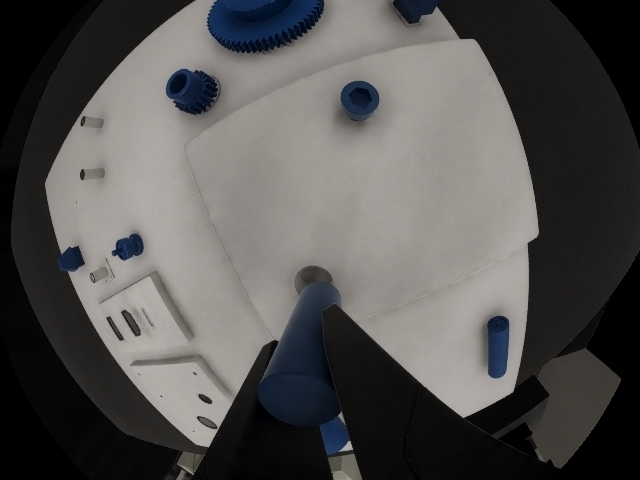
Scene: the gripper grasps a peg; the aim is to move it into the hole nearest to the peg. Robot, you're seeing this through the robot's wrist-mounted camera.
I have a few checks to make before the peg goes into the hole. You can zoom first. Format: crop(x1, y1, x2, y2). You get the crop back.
crop(180, 190, 470, 480)
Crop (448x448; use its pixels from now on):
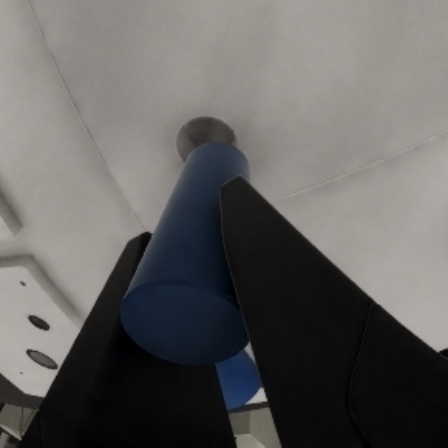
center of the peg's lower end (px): (217, 172)
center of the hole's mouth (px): (206, 145)
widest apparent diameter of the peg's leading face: 66 px
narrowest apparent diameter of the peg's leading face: 60 px
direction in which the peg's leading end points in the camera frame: [0.08, -0.13, 0.99]
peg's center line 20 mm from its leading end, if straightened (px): (208, 222)
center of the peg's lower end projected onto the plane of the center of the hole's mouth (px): (221, 147)
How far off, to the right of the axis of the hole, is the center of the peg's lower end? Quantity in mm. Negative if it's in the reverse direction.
4.1
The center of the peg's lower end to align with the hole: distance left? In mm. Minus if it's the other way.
4.1
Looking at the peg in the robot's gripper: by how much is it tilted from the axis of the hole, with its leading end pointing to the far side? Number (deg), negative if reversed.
6.3
